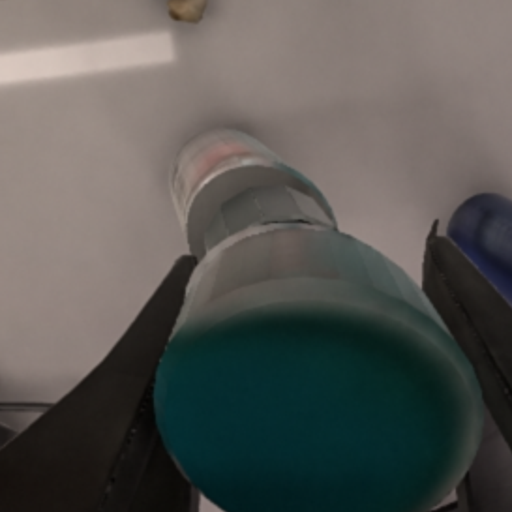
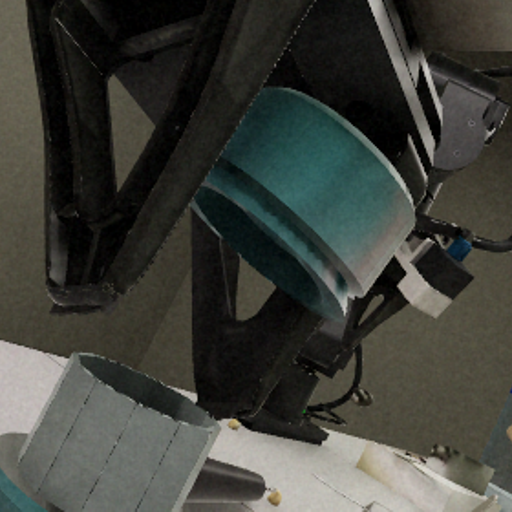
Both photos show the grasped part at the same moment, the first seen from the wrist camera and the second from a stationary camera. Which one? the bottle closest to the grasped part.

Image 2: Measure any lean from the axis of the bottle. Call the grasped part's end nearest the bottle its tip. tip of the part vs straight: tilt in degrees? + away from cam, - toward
-6.4°
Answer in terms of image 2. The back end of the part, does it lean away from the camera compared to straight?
Yes
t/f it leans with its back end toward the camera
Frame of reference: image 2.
false
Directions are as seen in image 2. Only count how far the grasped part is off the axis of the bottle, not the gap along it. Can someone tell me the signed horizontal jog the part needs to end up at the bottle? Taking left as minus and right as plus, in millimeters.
-6 mm
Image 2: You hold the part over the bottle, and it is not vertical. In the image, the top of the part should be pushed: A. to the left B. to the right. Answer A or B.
A
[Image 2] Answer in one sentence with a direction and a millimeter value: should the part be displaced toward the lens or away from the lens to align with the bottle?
It should be displaced 1 mm away from the lens.
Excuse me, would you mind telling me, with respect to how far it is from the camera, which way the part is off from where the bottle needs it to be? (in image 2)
Too near the camera
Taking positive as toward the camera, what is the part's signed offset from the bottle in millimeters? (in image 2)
+1 mm
